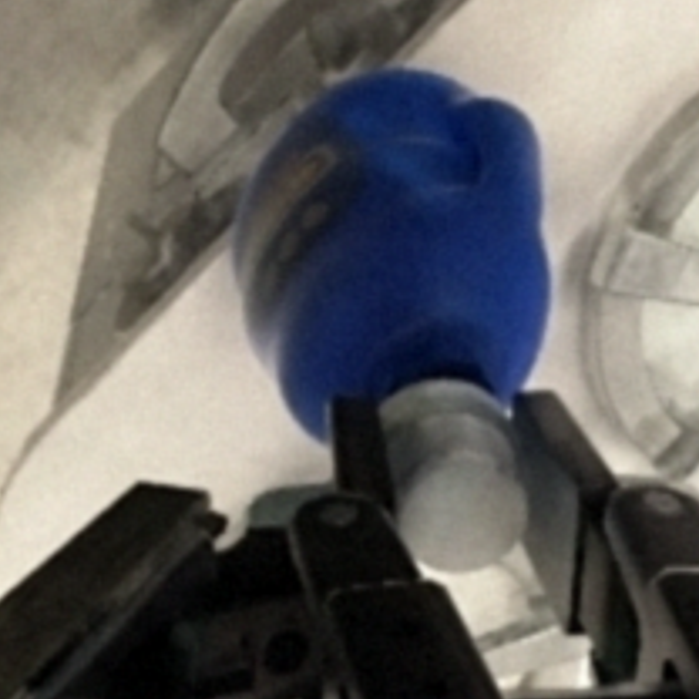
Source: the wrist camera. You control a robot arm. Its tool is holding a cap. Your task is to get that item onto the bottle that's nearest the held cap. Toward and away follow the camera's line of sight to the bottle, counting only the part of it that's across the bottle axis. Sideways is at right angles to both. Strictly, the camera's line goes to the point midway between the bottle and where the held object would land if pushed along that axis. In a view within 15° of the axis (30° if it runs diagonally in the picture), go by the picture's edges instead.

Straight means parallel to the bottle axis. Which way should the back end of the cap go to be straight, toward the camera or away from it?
Away from the camera, by 6°.
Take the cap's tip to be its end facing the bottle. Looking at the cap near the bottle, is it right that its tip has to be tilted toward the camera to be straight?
Yes
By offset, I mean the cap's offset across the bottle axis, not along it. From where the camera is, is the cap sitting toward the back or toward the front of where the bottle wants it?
back
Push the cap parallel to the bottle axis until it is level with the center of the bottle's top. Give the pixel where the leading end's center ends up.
(431, 433)
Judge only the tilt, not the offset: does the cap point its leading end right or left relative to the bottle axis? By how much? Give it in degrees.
right, 1°
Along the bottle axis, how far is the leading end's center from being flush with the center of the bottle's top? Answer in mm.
5 mm
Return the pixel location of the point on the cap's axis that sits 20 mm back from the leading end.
(459, 506)
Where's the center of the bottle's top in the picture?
(439, 410)
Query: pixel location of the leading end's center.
(437, 448)
